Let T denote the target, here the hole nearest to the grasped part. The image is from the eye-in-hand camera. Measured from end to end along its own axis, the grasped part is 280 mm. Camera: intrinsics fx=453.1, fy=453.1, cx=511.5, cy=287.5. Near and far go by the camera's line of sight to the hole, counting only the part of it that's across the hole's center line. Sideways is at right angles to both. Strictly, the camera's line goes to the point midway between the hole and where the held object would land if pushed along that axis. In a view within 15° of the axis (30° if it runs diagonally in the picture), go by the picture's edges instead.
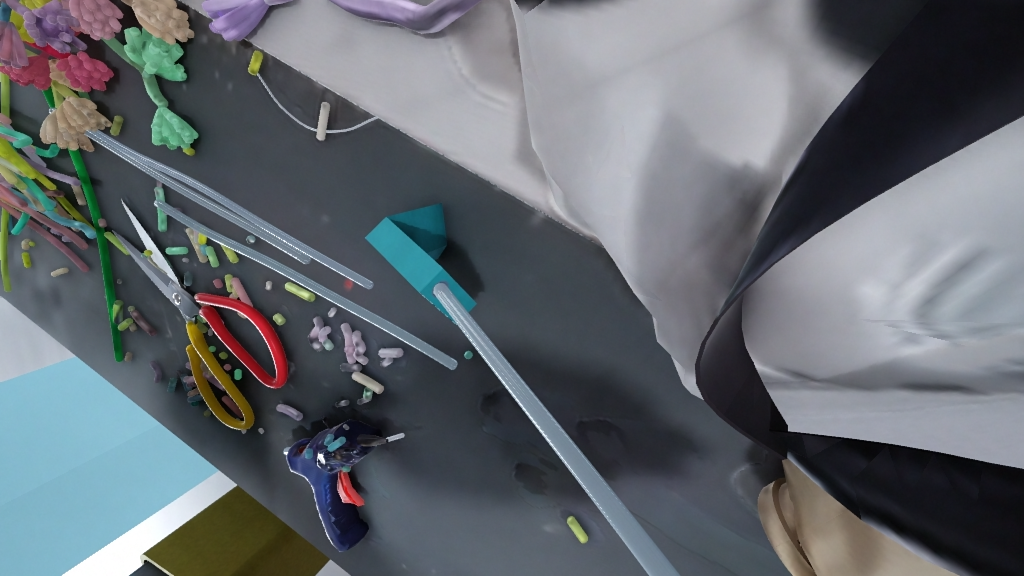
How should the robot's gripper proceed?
Swing the grasped part's tail end 6 deg toward the top of the picture and 4 deg further from the camera, pivoting on its leading end. Move the grasped part 3.3 mm further from the camera. Then slide it straight in.
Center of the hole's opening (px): x=440, y=289
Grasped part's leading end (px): x=437, y=286
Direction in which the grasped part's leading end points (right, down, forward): [-0.55, -0.57, 0.62]

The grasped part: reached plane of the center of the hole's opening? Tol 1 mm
Yes
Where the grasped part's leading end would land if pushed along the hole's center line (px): x=437, y=285
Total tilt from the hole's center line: 7 deg
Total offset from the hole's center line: 3.3 mm
